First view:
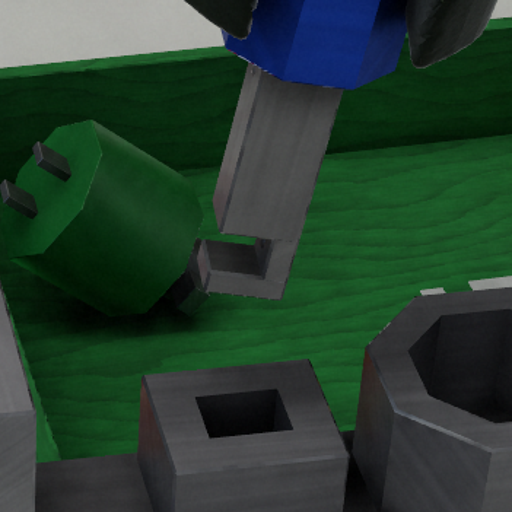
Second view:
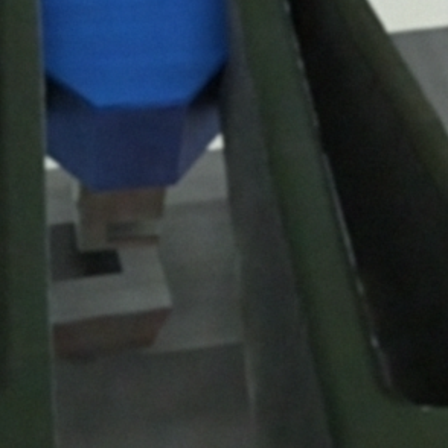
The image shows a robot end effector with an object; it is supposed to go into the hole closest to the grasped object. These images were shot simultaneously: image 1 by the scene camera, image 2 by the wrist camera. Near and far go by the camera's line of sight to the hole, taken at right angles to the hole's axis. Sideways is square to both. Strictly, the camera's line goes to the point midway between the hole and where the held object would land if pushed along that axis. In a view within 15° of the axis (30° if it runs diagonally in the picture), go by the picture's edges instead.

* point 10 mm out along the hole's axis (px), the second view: (93, 210)
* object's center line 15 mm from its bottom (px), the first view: (275, 150)
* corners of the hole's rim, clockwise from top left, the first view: (194, 396), (277, 388), (294, 430), (209, 438)
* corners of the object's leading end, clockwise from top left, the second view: (72, 196), (152, 190), (160, 246), (78, 252)
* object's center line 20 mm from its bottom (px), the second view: (121, 135)
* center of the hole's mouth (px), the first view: (243, 413)
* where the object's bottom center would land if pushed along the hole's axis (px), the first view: (229, 393)

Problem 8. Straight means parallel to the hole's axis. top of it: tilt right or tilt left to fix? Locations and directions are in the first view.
left

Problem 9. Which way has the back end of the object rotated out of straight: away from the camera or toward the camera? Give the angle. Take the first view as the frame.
Away from the camera, 4°
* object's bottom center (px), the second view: (115, 221)
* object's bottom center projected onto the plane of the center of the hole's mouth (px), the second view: (90, 277)

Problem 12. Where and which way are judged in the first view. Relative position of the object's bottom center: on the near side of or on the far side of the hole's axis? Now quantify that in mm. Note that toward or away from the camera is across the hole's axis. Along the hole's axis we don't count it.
3.0 mm to the far side

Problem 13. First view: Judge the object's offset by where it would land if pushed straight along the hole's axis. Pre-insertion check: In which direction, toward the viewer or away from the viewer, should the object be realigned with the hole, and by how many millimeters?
Toward the viewer, 3.0 mm

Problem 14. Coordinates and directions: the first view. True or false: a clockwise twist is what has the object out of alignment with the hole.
True

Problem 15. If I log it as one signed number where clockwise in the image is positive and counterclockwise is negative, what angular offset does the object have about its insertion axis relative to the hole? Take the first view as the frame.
7°
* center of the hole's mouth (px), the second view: (77, 249)
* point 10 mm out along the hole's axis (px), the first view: (250, 334)
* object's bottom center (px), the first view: (238, 280)
